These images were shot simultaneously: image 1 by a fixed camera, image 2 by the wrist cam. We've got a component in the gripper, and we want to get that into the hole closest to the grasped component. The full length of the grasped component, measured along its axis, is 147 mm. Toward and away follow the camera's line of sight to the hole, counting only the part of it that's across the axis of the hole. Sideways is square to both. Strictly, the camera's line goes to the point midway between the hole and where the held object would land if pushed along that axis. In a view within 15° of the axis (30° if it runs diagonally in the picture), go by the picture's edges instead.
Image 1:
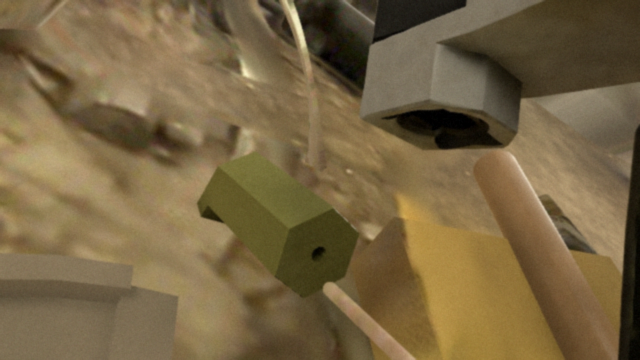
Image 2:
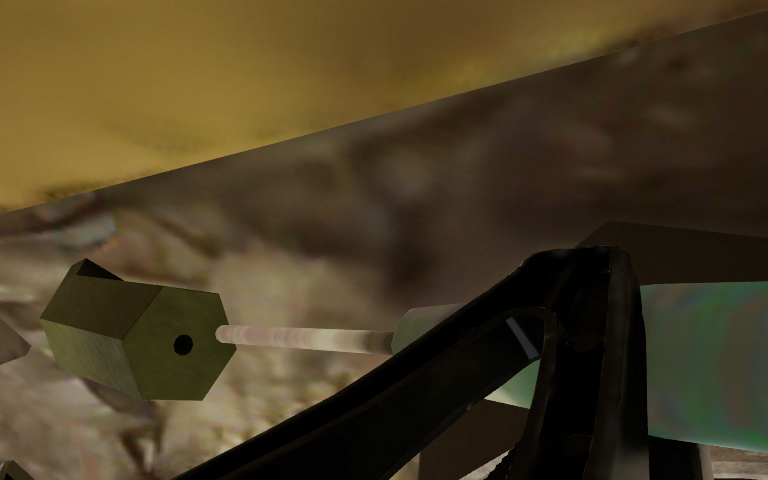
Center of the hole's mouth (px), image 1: (318, 254)
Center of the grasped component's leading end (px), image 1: (326, 285)
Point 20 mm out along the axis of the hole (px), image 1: (359, 289)
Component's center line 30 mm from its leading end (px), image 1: (398, 354)
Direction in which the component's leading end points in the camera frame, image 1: [-0.56, -0.40, 0.73]
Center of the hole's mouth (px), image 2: (183, 345)
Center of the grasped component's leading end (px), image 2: (220, 333)
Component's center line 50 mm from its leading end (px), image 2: (369, 342)
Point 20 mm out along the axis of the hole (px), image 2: (230, 356)
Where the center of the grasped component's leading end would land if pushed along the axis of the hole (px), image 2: (200, 329)
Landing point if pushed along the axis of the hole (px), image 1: (310, 270)
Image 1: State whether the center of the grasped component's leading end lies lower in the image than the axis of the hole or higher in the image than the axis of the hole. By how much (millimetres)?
Lower, 5 mm
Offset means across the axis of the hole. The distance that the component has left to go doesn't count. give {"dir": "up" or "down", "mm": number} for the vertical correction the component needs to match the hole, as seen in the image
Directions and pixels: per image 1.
{"dir": "up", "mm": 5}
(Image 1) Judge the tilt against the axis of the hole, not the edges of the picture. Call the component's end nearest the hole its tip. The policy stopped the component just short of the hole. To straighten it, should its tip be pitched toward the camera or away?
Its tip should be pitched away from the camera.
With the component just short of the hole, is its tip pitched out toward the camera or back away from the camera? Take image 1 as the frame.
Out toward the camera
